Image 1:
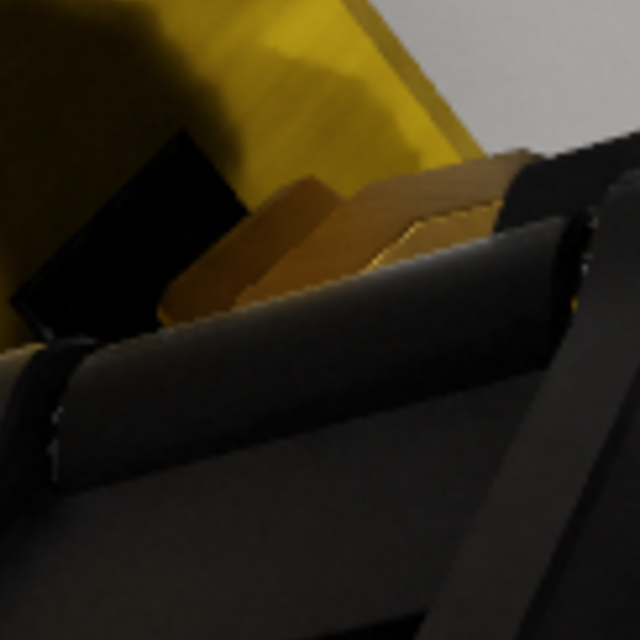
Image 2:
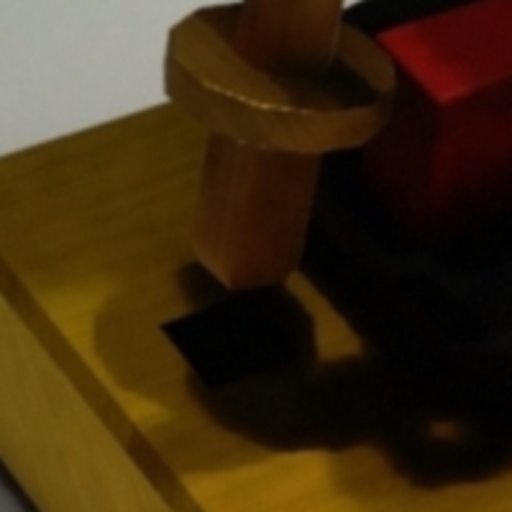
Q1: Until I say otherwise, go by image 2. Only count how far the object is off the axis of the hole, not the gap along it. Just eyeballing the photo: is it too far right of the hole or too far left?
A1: It's too far right.
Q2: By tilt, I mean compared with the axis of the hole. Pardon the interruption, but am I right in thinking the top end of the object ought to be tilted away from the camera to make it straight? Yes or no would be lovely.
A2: No
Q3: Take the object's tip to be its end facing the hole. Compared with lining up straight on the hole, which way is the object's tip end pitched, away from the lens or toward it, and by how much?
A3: Toward the lens, 11.2°
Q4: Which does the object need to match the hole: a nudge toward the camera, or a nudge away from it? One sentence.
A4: It needs a nudge away from the camera.
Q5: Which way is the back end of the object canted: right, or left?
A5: It's canted right.
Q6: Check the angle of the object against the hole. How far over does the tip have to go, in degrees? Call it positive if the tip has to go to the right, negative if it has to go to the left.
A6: +6.2°
